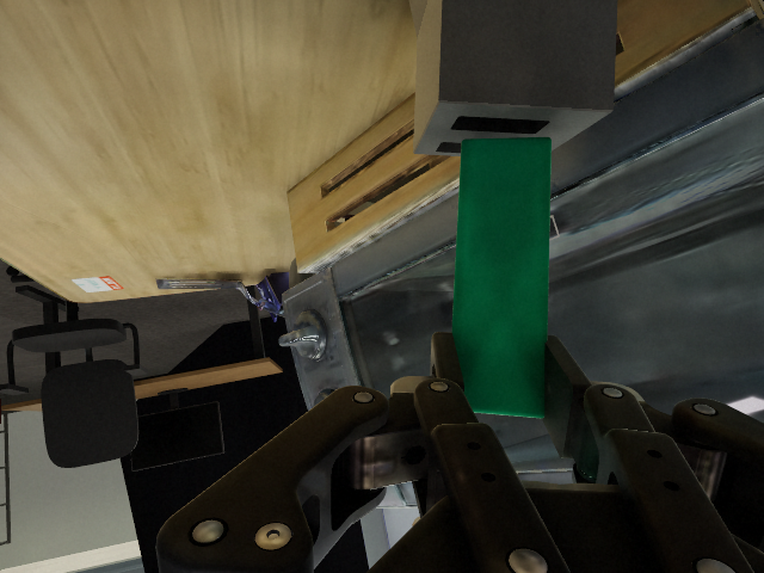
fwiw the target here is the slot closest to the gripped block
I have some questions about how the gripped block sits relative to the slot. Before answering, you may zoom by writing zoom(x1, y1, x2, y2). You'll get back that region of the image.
zoom(294, 0, 764, 470)
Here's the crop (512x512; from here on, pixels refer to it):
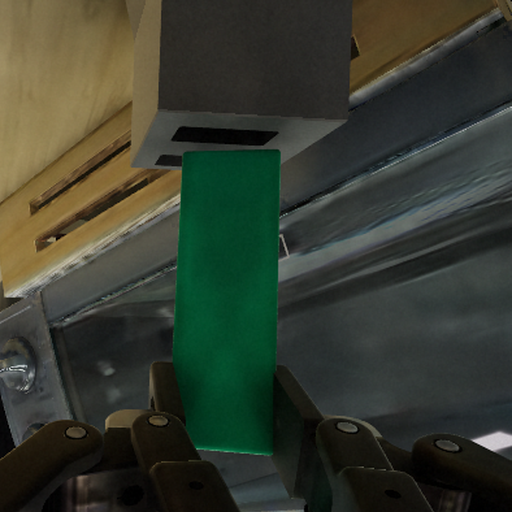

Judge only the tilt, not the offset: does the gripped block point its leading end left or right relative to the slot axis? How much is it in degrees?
0°

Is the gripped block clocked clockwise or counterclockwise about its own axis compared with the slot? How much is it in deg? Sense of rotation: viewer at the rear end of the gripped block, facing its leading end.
16° counterclockwise

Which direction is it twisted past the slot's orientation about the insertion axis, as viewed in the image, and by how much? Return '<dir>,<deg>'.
counterclockwise,16

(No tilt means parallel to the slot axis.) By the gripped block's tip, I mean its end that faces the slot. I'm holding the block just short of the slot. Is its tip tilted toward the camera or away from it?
Away from the camera.

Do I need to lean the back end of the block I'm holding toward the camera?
No.

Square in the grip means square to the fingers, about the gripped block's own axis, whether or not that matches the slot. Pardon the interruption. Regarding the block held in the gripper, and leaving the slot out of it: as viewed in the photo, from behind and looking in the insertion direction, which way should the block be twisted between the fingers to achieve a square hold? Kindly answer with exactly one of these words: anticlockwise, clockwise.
clockwise

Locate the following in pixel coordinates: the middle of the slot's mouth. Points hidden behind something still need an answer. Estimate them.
(223, 136)

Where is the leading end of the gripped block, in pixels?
(230, 158)

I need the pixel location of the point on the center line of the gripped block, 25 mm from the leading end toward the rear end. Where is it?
(227, 234)

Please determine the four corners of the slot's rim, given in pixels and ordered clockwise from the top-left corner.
(179, 126), (280, 131), (262, 146), (169, 141)

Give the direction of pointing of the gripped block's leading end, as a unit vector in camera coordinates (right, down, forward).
[0.07, -0.98, 0.16]

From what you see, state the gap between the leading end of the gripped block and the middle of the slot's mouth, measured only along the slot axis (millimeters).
6

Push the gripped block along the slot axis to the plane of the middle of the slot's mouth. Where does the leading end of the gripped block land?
(231, 140)

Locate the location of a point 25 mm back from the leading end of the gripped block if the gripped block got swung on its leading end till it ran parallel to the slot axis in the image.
(227, 237)

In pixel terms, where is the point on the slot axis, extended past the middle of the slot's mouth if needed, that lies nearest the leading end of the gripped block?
(222, 155)

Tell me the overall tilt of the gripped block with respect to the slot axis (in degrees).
10
